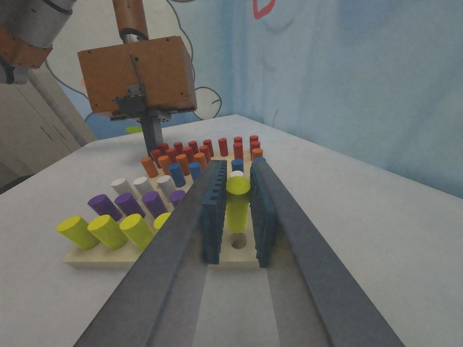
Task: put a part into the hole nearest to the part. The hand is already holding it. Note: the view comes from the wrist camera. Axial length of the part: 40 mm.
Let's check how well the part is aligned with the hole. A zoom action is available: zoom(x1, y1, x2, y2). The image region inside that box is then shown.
zoom(190, 160, 310, 280)
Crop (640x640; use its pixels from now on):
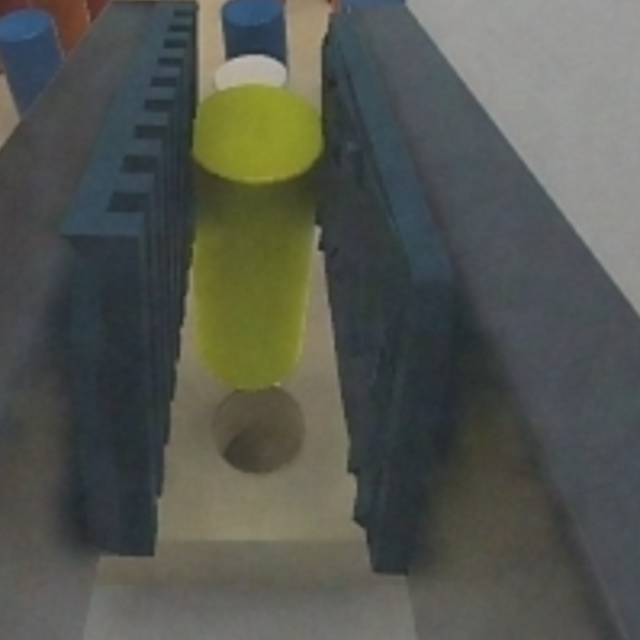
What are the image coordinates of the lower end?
(249, 340)
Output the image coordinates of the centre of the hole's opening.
(258, 425)
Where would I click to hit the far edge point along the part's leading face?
(243, 293)
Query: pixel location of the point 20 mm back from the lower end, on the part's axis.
(251, 251)
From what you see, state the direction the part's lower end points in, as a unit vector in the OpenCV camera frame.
[0.01, 0.77, 0.64]
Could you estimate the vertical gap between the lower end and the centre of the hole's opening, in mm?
21.4
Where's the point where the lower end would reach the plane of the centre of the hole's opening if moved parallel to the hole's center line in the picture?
(260, 424)
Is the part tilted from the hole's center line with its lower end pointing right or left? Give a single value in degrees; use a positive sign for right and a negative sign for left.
-4.9
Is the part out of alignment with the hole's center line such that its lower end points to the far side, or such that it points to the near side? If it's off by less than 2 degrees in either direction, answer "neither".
Far side
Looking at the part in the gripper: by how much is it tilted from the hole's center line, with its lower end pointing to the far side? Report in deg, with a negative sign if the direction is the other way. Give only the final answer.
5.7
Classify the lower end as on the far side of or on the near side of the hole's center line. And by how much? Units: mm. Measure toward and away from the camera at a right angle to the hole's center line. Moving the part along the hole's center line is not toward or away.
0.1 mm to the far side
